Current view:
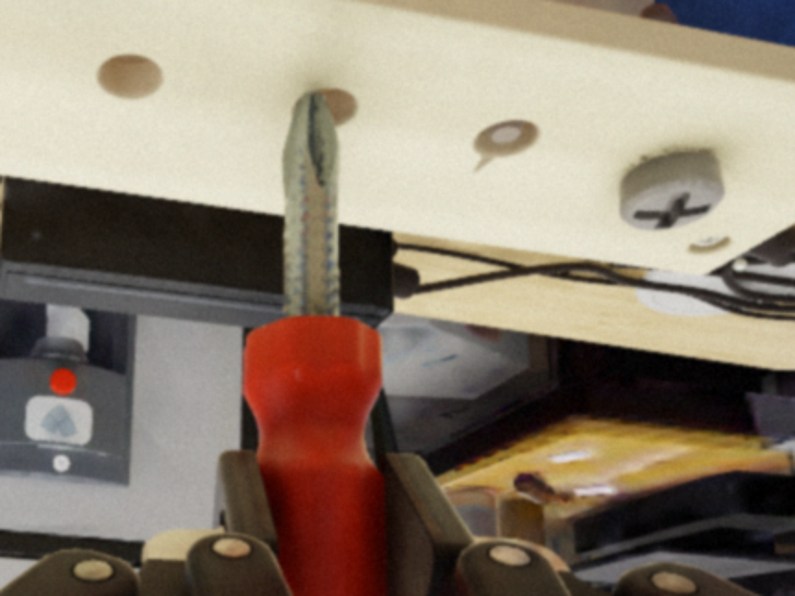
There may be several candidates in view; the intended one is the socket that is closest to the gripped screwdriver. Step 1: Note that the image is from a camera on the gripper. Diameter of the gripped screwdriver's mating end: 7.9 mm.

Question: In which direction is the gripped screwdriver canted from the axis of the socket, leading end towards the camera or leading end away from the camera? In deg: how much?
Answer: 1 degree away
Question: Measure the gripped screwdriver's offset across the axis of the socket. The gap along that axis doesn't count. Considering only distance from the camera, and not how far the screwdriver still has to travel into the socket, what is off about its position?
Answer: It is too close to the camera
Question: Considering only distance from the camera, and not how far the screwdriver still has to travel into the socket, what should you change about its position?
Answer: Move it farther from the camera
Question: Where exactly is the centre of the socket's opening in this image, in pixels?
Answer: (324, 109)
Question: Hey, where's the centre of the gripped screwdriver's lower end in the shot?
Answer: (311, 96)
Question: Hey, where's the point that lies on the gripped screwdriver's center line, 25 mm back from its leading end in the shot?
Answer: (311, 211)
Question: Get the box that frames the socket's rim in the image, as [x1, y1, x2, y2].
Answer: [294, 90, 355, 128]
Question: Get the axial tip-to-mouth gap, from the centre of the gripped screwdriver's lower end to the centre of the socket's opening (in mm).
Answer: 1.1
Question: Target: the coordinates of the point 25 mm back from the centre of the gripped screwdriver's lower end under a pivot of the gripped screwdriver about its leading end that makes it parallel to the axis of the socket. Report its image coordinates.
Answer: (311, 212)
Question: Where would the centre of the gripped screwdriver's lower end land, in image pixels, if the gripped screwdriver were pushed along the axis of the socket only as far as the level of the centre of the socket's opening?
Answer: (311, 92)
